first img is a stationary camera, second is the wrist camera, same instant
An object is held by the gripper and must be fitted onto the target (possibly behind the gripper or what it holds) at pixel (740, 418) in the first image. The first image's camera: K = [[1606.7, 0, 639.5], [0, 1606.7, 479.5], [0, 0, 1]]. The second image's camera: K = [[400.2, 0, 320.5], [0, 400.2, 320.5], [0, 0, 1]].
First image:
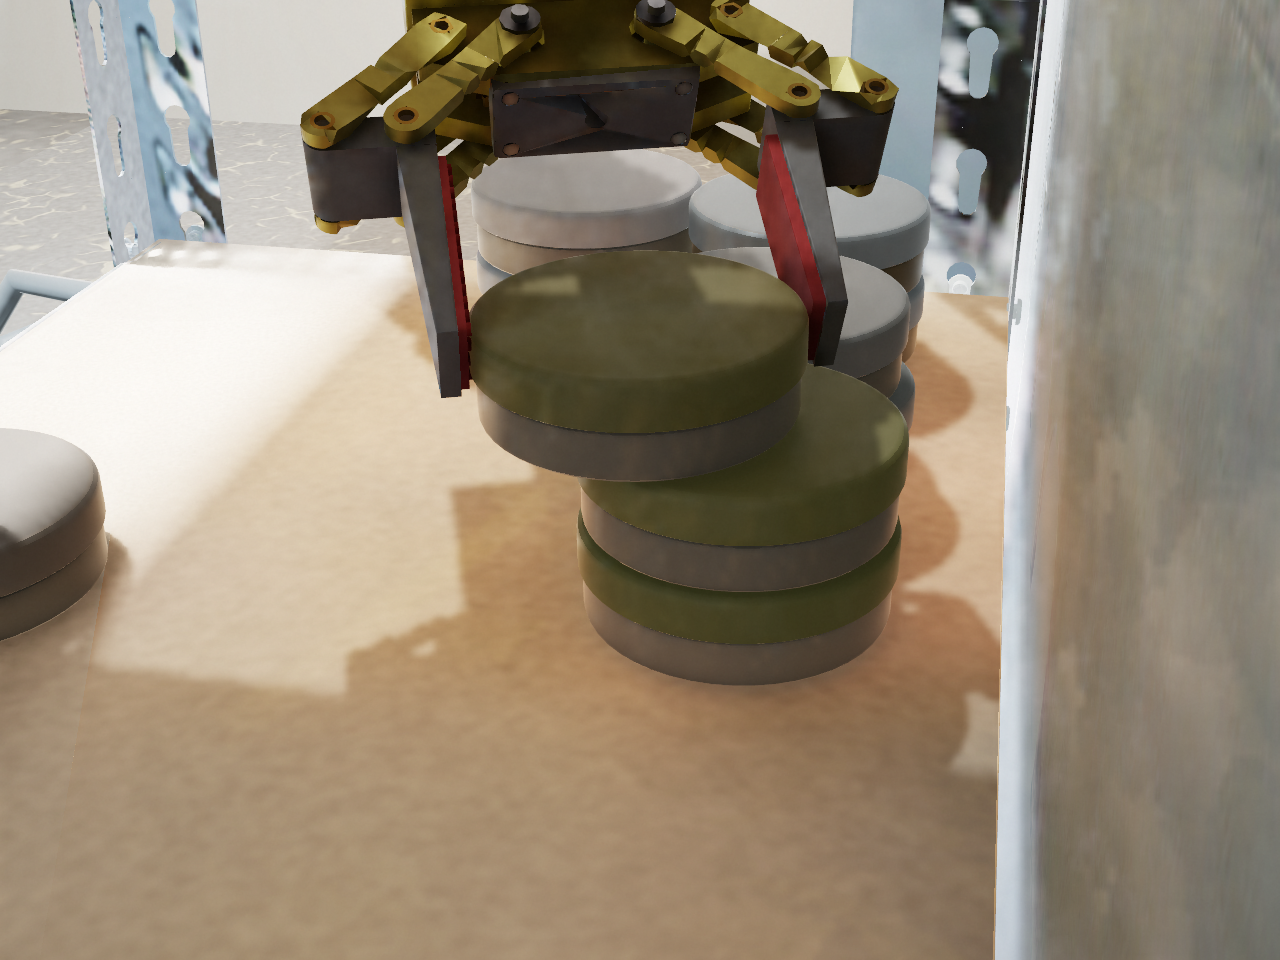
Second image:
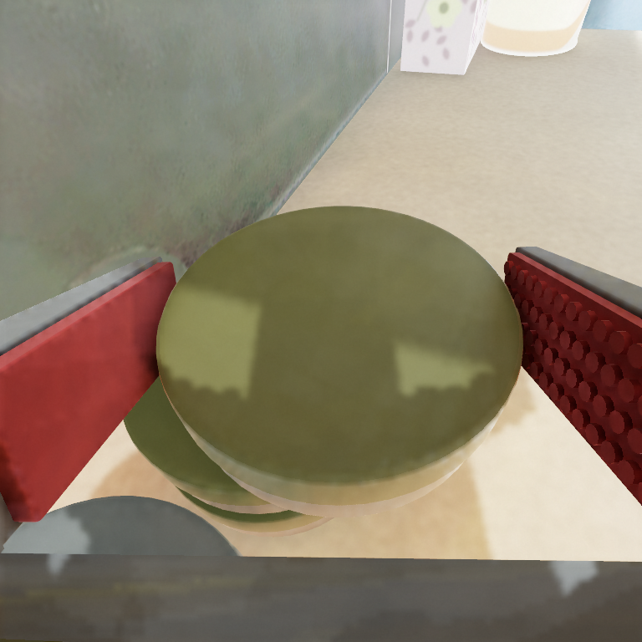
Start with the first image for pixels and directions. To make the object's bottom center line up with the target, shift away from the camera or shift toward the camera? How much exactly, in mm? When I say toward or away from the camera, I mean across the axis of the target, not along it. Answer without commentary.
3.4 mm toward

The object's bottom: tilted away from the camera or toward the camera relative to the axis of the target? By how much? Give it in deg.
1° away

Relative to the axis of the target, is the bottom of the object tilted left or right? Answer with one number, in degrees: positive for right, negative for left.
1

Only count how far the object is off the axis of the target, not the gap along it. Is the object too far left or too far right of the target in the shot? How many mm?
Left, 24.1 mm

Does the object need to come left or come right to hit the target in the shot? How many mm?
Right, 24.1 mm

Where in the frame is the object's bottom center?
(639, 406)

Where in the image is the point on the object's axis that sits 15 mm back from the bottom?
(638, 349)

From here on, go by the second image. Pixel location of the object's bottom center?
(337, 366)

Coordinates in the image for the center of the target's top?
(257, 347)

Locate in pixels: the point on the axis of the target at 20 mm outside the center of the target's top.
(242, 299)

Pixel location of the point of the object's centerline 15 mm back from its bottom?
(336, 330)

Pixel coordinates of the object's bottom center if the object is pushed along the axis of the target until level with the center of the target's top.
(337, 369)

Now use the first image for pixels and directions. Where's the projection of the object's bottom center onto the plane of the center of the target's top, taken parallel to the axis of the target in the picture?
(639, 411)

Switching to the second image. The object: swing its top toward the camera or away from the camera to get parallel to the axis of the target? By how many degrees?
1° toward

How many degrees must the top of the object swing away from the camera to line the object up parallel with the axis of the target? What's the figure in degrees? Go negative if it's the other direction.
-1
